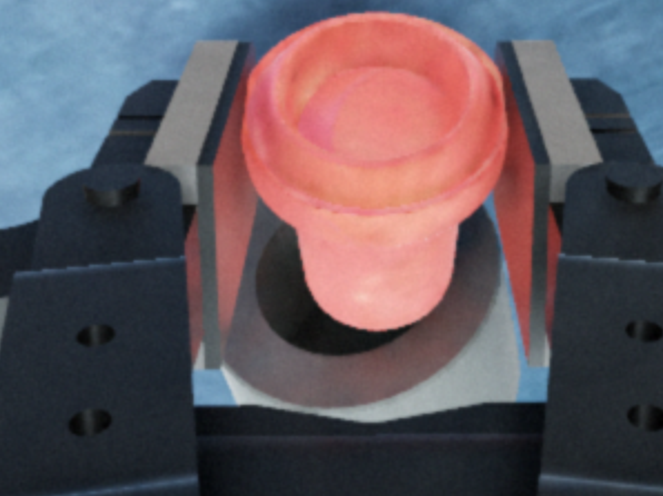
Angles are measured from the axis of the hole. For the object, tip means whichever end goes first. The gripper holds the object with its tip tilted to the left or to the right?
The tip is tilted to the left.
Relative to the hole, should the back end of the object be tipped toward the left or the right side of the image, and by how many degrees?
Toward the left side, 8.4 degrees
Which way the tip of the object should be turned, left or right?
It should be turned to the right.
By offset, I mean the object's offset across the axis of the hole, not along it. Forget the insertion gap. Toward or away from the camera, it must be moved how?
Away from the camera
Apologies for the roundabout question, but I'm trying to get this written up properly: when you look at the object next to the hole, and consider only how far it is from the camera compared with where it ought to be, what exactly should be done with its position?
Move it farther from the camera
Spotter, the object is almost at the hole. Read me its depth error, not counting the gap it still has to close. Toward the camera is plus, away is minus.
+4.5 mm
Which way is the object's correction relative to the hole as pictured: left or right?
Left
